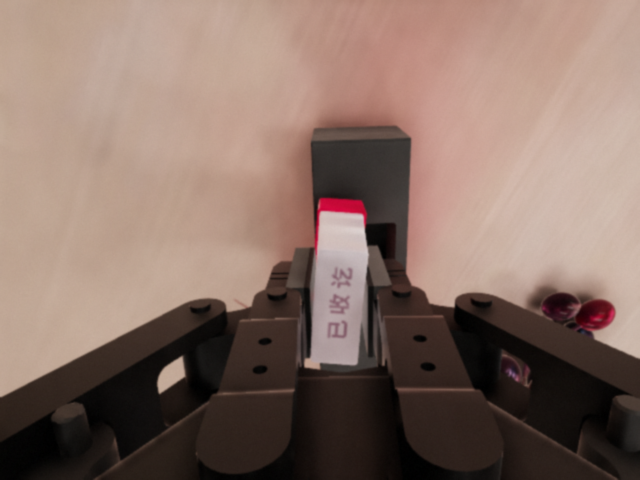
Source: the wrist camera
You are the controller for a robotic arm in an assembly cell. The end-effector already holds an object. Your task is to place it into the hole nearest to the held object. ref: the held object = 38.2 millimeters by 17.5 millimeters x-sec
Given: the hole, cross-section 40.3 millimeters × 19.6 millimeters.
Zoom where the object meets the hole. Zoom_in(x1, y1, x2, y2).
zoom_in(160, 150, 430, 420)
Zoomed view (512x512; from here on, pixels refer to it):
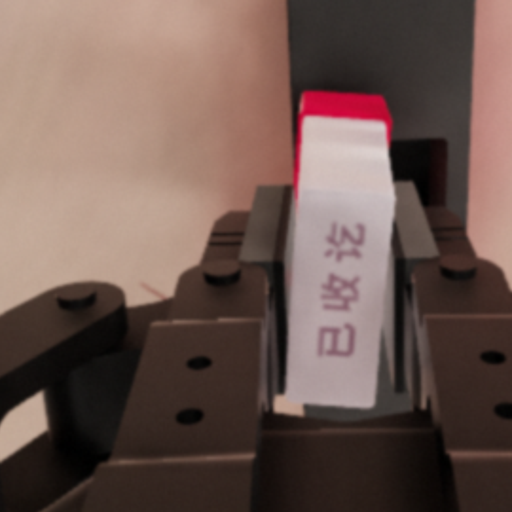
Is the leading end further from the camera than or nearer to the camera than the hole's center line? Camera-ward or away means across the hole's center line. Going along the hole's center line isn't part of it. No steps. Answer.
Nearer
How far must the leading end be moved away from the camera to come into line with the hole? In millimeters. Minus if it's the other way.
14.3
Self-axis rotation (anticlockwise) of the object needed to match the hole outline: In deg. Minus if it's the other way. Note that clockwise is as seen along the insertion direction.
6
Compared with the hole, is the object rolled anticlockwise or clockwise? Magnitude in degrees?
Clockwise, 6°
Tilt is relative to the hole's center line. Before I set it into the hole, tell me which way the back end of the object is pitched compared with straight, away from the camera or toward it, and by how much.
Toward the camera by 5°
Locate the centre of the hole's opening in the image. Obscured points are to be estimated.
x=401, y=224
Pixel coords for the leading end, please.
x=335, y=178
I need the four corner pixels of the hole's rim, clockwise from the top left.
x=356, y=140, x=447, y=138, x=443, y=301, x=358, y=303
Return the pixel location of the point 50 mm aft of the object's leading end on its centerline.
x=338, y=266
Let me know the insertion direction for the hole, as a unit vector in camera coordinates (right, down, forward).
[0.02, -0.36, 0.93]
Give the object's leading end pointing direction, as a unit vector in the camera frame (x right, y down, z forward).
[0.03, -0.27, 0.96]
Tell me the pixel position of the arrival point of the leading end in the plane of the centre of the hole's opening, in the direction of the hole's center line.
x=335, y=173
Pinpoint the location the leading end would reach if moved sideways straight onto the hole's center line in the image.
x=403, y=230
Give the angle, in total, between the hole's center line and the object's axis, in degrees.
5°
